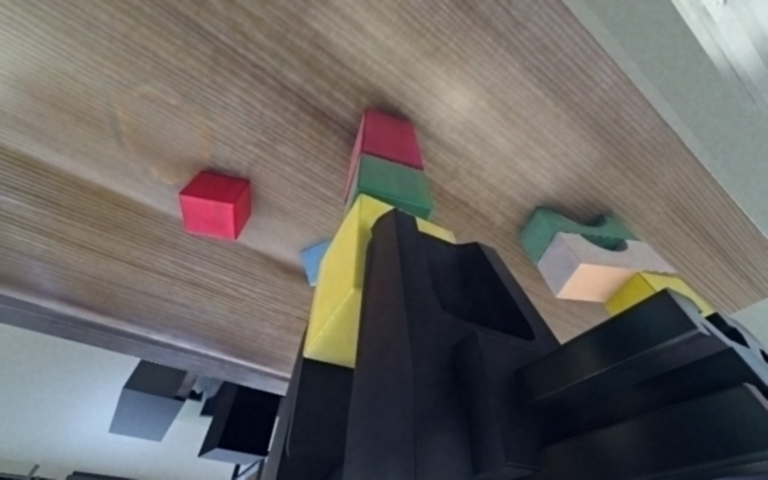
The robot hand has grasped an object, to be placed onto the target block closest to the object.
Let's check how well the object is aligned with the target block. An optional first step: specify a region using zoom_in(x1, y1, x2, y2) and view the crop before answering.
zoom_in(240, 60, 510, 330)
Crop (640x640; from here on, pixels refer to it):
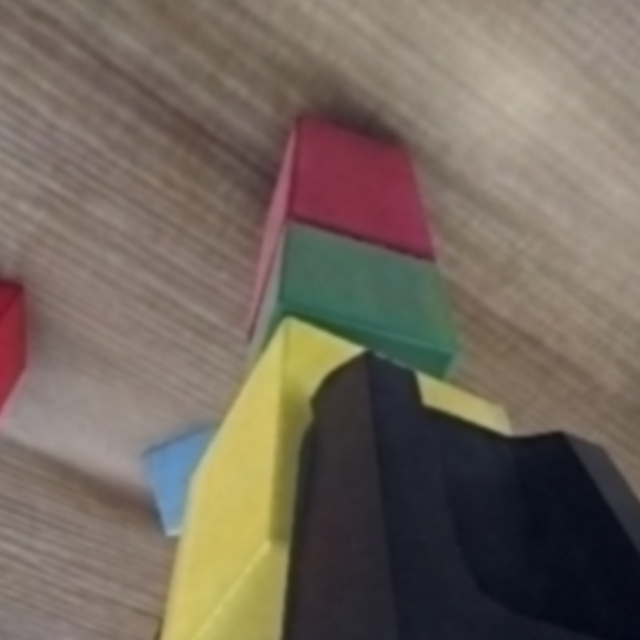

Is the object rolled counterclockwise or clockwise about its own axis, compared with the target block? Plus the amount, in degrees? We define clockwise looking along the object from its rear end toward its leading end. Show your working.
Across its leading end, its midline runs from [233, 402] to [439, 480]
Matched to the target block, that would run from [226, 418] to [449, 467]
So it's rolled about 11° clockwise
Final answer: 11° clockwise

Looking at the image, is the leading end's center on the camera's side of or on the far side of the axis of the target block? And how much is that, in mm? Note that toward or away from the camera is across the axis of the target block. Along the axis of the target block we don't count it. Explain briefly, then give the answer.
Leading end at [341, 443], target block at [342, 402]
Gap along the axis ≈ 23.9 mm
Pushed straight on, it lands at [339, 340]
Its miss has a component of 62.4 px towards the camera
Scale that way ≈ 5.36 px/mm
Offset = 62.4 / 5.36 = 11.6 mm
Final answer: 11.6 mm to the camera's side

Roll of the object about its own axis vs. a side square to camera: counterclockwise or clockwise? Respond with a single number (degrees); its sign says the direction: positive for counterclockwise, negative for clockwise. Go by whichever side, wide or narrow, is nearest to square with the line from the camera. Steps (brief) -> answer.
Across its leading end, its midline runs from [233, 402] to [439, 480]
Square to the camera, that would run from [224, 445] to [458, 442]
So it's rolled about 29° clockwise
Final answer: -29

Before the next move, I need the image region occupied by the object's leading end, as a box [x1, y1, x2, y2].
[190, 311, 507, 542]

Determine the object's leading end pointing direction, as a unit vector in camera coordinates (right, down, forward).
[-0.01, -0.68, 0.73]

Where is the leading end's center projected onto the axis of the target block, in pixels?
[345, 510]
